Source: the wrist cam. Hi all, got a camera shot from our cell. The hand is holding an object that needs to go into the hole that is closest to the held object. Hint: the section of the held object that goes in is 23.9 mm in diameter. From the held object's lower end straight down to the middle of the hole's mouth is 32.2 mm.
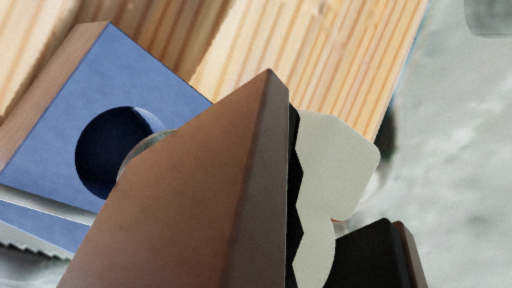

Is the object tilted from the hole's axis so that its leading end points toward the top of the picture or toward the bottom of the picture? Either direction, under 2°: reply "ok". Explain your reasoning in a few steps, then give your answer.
Leading end at (174, 186)
30 mm back along its center line: (245, 234)
If it were straight, that would be at (253, 237)
The difference has a component of 4.6 px toward the top of the picture
At about 6.21 px/mm, that's 4.6 / 6.21 = 0.7 mm
Its rear end leans asin(0.7 / 30) = 1° that way, so its leading end points toward the bottom of the picture
Answer: ok
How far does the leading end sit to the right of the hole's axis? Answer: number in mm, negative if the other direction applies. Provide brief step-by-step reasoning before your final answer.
Leading end at (174, 186), hole at (125, 155)
Gap along the axis ≈ 32.2 mm
Pushed straight in, it lands at (125, 155)
Its miss has a component of 0.8 px to the left
Scale that way ≈ 3.84 px/mm
Offset = 0.8 / 3.84 = 0.2 mm
Answer: -0.2
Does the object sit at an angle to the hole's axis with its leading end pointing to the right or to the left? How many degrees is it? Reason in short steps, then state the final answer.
Leading end at (174, 186)
30 mm back along its center line: (245, 234)
If it were straight, that would be at (253, 237)
The difference has a component of 8.5 px to the left
At about 5.81 px/mm, that's 8.5 / 5.81 = 1.5 mm
Its rear end leans asin(1.5 / 30) = 3° that way, so its leading end points to the right
Answer: right, 3°
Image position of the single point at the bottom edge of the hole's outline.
(128, 201)
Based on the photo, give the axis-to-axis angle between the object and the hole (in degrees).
3°
